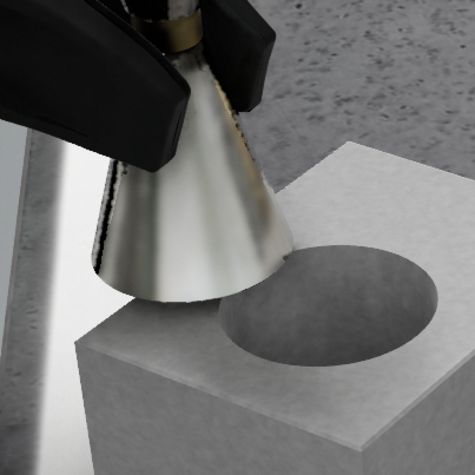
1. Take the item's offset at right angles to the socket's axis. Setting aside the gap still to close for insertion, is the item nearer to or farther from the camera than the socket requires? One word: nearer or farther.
farther
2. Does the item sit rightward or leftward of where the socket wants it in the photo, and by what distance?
Leftward, 26 mm
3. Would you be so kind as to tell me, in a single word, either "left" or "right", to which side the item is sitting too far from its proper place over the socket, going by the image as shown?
left
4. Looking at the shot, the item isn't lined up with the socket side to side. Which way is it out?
Left
